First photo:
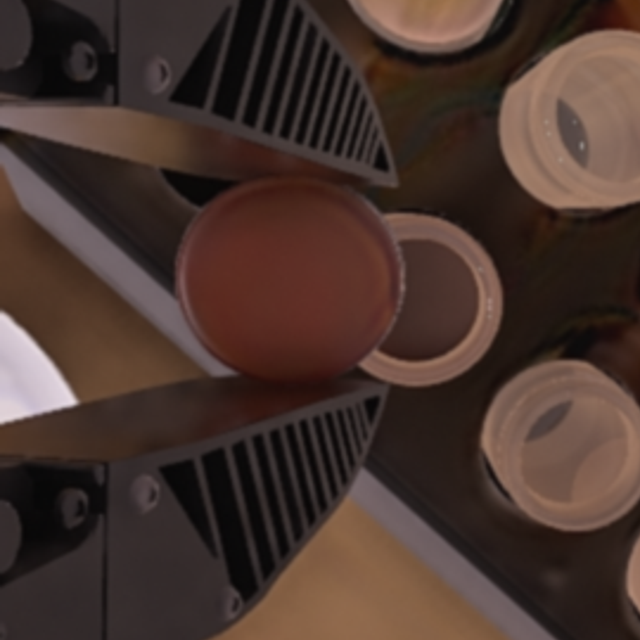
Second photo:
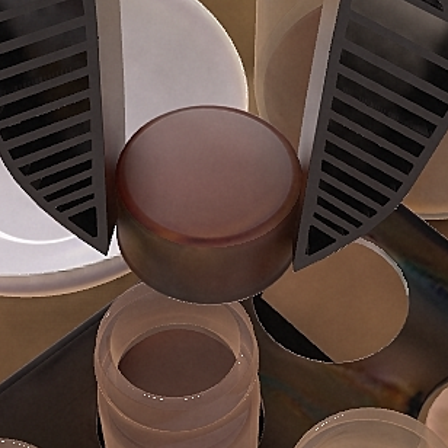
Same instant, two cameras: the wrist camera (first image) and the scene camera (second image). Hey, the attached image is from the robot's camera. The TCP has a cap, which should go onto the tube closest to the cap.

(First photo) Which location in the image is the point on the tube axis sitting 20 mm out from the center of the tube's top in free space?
(424,315)
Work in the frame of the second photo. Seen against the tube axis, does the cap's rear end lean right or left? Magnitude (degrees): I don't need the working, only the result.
1° right
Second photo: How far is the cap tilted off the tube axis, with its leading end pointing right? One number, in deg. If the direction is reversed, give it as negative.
-1
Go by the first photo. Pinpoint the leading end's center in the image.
(298,276)
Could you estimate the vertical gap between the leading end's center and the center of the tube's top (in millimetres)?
6.0
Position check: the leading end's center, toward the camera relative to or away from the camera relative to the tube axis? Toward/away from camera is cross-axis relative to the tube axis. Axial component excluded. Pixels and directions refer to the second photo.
away
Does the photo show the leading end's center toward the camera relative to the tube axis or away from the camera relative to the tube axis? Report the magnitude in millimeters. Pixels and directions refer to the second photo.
17.3 mm away
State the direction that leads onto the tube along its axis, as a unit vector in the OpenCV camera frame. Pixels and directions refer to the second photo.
[-0.03, 0.53, 0.85]
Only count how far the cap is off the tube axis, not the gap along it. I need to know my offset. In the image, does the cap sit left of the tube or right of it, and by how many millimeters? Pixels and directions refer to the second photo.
Right of it, 6.2 mm
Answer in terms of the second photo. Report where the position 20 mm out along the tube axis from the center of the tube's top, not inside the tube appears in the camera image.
(170,267)
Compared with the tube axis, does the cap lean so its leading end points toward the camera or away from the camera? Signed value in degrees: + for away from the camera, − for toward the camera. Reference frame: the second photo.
-1
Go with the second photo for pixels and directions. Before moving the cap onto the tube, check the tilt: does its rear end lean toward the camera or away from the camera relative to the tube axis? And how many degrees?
1° away
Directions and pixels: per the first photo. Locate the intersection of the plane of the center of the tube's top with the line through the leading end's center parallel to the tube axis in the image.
(300,274)
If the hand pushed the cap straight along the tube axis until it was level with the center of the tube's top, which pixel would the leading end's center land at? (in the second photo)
(209,251)
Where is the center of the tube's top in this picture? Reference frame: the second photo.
(175,337)
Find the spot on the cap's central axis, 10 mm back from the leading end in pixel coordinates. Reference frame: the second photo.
(209,191)
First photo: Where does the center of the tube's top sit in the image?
(418,304)
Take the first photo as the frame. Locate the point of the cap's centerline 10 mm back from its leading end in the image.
(293,278)
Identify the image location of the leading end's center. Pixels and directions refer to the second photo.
(208,229)
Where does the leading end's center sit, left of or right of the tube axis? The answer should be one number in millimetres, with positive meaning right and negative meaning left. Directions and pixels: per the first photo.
-17.6
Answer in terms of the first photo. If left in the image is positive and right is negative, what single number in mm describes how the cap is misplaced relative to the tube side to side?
+17.6 mm
